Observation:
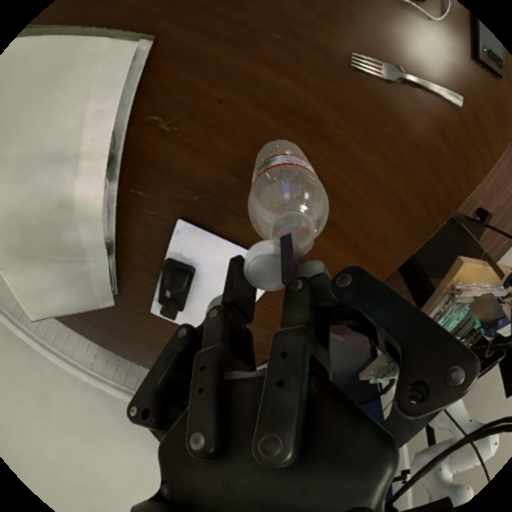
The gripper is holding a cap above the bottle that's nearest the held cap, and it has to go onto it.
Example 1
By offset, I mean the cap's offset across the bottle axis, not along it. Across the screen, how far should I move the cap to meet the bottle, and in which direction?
15 mm to the right
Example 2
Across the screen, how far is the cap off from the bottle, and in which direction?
15 mm to the left
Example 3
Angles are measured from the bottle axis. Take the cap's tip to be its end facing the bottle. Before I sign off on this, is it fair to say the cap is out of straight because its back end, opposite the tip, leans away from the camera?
No
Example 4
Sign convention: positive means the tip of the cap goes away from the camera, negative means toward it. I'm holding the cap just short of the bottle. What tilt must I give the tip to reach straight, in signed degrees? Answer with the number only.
-6.5
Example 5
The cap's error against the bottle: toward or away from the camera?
Away
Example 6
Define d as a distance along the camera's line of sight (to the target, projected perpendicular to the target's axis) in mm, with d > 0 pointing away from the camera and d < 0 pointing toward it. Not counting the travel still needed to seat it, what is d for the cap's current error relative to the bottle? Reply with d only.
7
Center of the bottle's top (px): [293, 241]
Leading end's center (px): [269, 261]
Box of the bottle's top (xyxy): [273, 223, 314, 258]
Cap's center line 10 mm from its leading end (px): [268, 271]
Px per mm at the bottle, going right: 1.7
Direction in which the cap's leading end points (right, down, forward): [0.12, -0.53, 0.84]
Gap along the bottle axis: 8 mm
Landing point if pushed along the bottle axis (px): [269, 253]
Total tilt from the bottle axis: 7.0°
